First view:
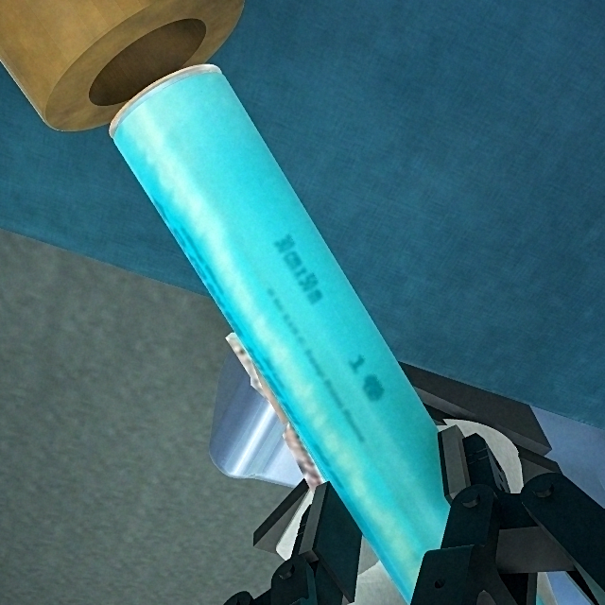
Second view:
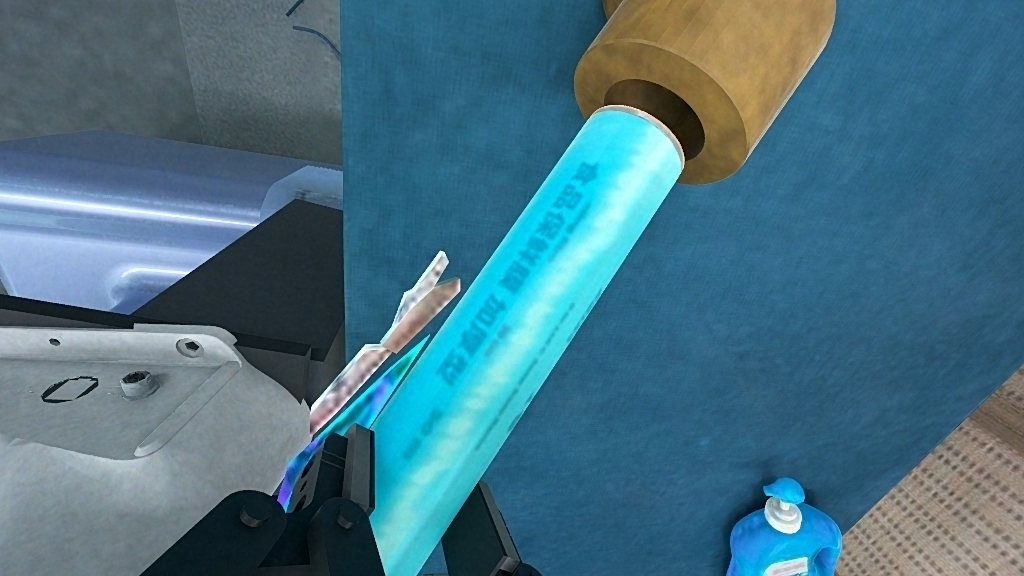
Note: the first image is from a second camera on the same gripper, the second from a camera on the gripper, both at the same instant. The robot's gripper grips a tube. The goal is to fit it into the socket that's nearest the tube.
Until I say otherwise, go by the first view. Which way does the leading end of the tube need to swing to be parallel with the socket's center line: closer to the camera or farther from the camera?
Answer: Closer
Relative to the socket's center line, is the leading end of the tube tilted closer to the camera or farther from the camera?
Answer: Farther
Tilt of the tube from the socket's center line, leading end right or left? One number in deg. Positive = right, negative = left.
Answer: 2
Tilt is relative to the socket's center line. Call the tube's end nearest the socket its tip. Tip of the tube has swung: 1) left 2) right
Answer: 2
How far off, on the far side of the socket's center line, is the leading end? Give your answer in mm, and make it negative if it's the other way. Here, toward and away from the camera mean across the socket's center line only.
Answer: -1.8
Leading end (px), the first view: x=164, y=100
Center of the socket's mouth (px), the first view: x=149, y=64
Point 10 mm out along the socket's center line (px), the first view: x=167, y=91
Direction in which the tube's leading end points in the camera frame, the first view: [-0.52, -0.85, -0.10]
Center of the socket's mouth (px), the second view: x=651, y=124
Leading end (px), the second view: x=635, y=144
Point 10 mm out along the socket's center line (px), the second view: x=636, y=144
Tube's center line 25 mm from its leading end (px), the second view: x=601, y=194
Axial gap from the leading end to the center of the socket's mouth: 12.2 mm
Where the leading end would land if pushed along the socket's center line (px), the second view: x=652, y=120
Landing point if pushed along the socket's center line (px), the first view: x=141, y=67
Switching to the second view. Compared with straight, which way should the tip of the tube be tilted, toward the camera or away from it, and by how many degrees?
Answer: Toward the camera, 4°
